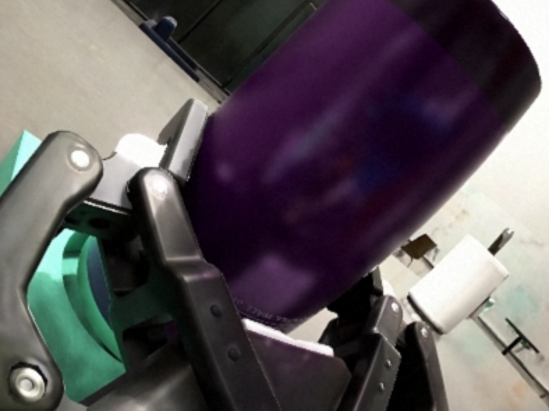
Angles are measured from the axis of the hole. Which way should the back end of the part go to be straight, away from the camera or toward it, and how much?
Away from the camera, 12 degrees.
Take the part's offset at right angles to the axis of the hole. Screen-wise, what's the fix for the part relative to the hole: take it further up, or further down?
Take it further up on the screen.
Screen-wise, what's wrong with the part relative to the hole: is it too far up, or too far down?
It's too far down on the screen.
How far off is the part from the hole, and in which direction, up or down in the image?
5.6 mm down
